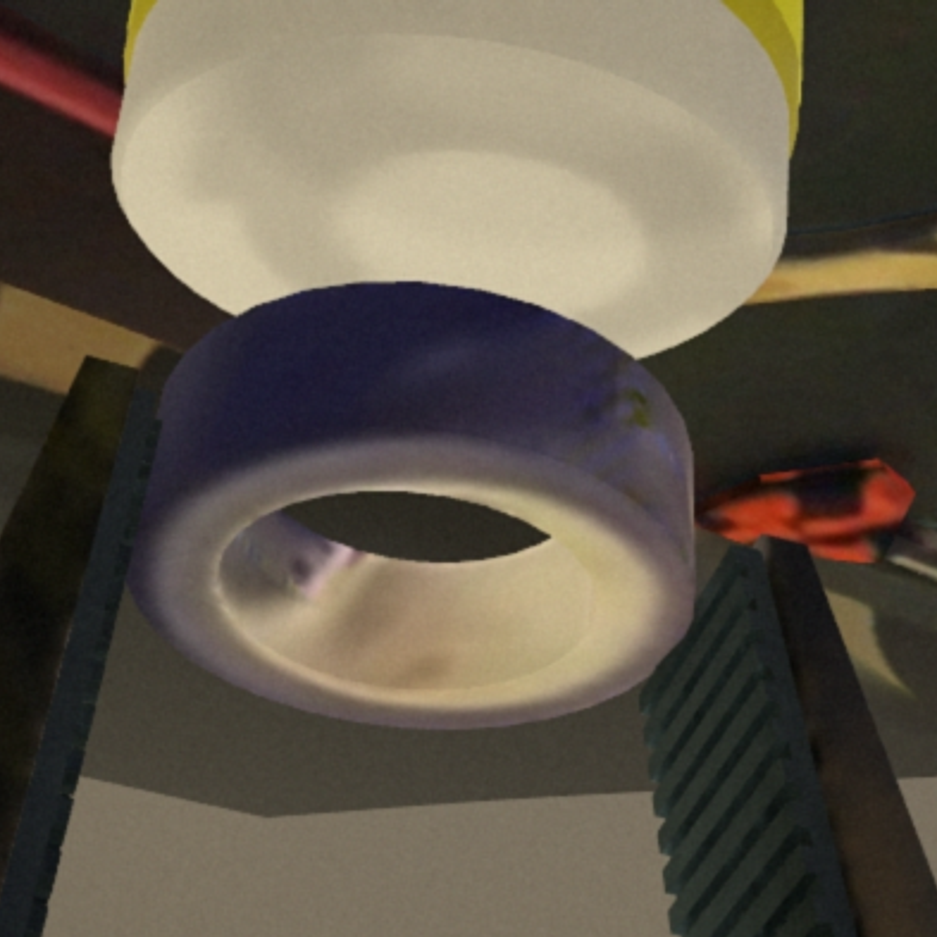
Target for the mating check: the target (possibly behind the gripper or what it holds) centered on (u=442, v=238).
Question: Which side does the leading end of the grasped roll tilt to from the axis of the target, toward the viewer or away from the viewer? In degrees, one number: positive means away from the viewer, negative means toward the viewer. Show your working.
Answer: If it were straight, the grasped roll would be seen about 69° from end-on
It's seen about 53° from end-on
Its tail end leans 69 - 53 = 16° toward the viewer, so its leading end points away from the viewer
=> 16

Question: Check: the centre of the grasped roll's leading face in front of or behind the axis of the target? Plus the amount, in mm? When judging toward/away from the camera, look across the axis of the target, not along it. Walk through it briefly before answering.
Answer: Leading end at (421,462), target at (442,238)
Gap along the axis ≈ 29.7 mm
Pushed straight on, it lands at (450,210)
Its miss has a component of 28.4 px toward the viewer
Scale that way ≈ 4.61 px/mm
Offset = 28.4 / 4.61 = 6.2 mm
=> In front, 6.2 mm

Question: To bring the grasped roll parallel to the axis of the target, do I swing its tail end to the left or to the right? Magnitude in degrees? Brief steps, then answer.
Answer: Leading end at (421,462)
10 mm back along its center line: (413,543)
If it were straight, that would be at (410,554)
The difference has a component of 1.3 px to the right
At about 10.08 px/mm, that's 1.3 / 10.08 = 0.1 mm
Its tail end leans asin(0.1 / 10) = 1° that way, so its leading end points to the left
=> Left, 1°

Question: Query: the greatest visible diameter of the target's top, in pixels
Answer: 673 px

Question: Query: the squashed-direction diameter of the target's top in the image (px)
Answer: 345 px

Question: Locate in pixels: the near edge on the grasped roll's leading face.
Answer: (442,277)
